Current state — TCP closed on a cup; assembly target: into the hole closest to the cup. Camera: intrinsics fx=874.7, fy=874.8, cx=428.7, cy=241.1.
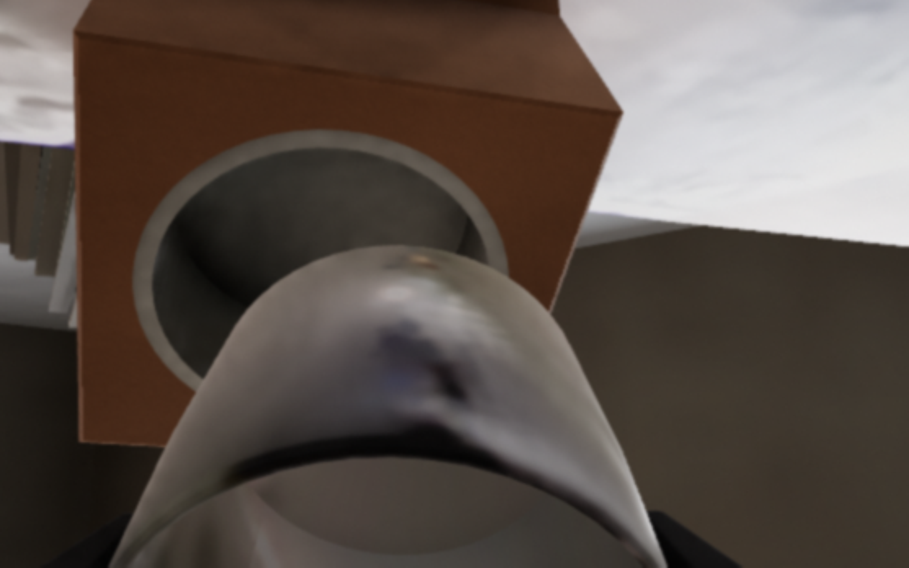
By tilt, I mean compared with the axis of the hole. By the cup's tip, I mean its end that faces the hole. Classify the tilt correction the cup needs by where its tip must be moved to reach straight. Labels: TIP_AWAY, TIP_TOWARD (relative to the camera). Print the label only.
TIP_TOWARD

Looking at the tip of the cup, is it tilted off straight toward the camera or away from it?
Away

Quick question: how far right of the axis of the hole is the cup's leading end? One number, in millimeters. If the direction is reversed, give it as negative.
11.4

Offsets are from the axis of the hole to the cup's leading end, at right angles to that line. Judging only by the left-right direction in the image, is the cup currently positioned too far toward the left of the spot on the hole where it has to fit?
No

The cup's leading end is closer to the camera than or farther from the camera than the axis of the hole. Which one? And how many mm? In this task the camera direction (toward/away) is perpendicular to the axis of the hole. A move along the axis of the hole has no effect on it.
Closer, 7.8 mm

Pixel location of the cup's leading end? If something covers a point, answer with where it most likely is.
(400, 408)

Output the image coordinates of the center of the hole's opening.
(327, 297)

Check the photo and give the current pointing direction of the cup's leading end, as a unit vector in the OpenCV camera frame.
[-0.02, -0.41, 0.91]

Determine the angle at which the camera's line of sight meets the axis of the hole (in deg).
38°

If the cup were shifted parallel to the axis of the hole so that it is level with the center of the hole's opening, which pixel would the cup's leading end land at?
(383, 261)
